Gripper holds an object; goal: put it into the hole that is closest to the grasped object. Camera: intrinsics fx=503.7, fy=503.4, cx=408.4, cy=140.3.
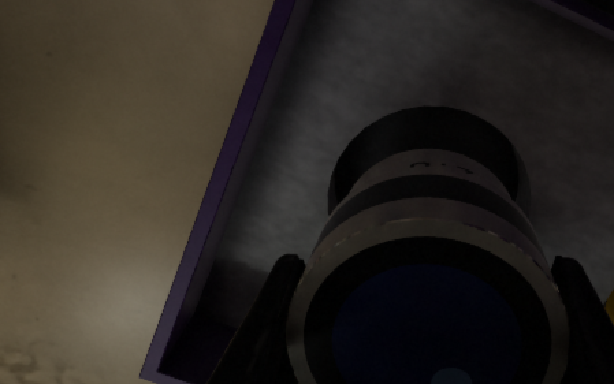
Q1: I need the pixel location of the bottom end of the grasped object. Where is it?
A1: x=428, y=231

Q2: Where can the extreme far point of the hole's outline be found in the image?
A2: x=440, y=292

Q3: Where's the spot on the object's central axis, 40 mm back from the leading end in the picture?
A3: x=426, y=325

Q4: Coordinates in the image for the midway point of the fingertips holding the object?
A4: x=427, y=275

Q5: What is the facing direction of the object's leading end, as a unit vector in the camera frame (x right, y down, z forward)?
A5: [0.05, -0.30, 0.95]

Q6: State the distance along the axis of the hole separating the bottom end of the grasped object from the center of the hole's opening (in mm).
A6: 5.1 mm

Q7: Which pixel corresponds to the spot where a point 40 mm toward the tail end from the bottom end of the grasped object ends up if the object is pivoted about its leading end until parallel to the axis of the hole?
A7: x=439, y=324

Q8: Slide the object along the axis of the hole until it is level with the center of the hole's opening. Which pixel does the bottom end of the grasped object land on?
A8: x=427, y=223

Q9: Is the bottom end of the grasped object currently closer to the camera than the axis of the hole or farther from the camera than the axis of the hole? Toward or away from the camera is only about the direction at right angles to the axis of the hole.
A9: farther

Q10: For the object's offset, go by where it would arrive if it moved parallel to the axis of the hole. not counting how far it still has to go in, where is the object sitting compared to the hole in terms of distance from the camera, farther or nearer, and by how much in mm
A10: farther, 5.6 mm

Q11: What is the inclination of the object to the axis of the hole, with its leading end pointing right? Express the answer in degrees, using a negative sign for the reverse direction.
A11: 3.8
